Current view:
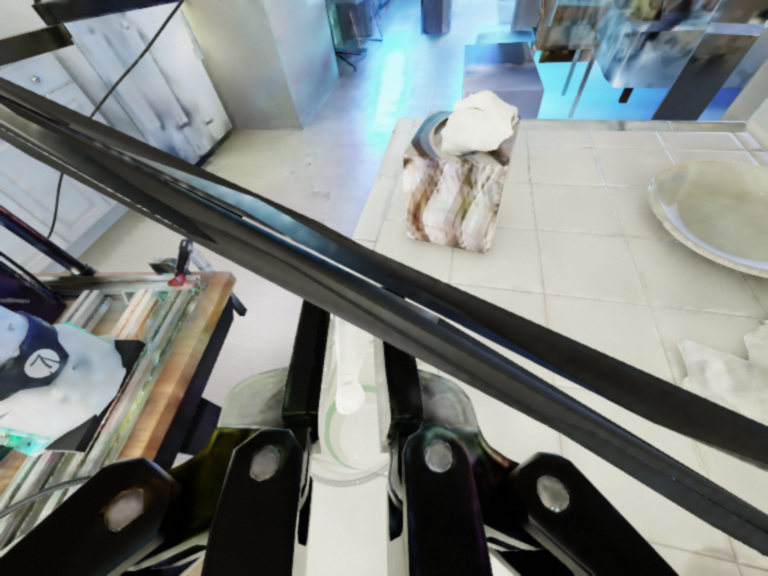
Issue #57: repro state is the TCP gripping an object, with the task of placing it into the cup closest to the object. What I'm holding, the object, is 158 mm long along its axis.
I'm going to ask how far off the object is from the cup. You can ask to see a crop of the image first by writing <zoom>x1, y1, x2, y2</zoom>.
<zoom>170, 226, 520, 576</zoom>
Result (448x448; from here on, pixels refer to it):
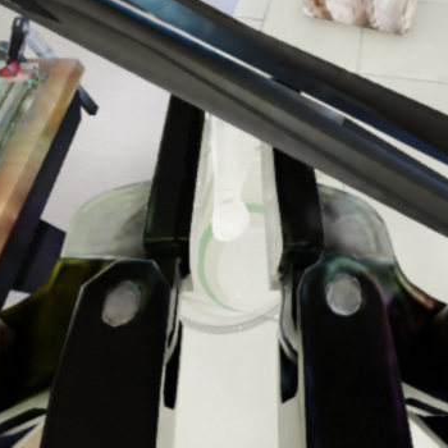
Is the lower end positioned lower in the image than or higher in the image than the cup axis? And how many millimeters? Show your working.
Lower end at (223, 240), cup at (227, 224)
Gap along the axis ≈ -0.1 mm
Pushed straight in, it lands at (223, 240)
Its miss has a component of 15.7 px toward the bottom of the picture
Scale that way ≈ 2.04 px/mm
Offset = 15.7 / 2.04 = 7.7 mm
Final answer: Lower, 7.7 mm
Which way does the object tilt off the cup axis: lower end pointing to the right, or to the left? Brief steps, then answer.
Lower end at (223, 240)
50 mm back along its center line: (226, 212)
If it were straight, that would be at (199, 208)
The difference has a component of 26.4 px to the right
At about 2.45 px/mm, that's 26.4 / 2.45 = 10.8 mm
Its top leans asin(10.8 / 50) = 12° that way, so its lower end points to the left
Final answer: Left
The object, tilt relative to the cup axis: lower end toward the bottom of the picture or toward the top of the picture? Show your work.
Lower end at (223, 240)
50 mm back along its center line: (226, 212)
If it were straight, that would be at (199, 208)
The difference has a component of 3.8 px toward the bottom of the picture
At about 2.52 px/mm, that's 3.8 / 2.52 = 1.5 mm
Its top leans asin(1.5 / 50) = 2° that way, so its lower end points toward the top of the picture
Final answer: Up
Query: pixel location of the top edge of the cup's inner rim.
(232, 145)
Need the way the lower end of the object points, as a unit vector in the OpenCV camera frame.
[-0.13, 0.56, 0.82]
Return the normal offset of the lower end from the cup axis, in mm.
7.8 mm
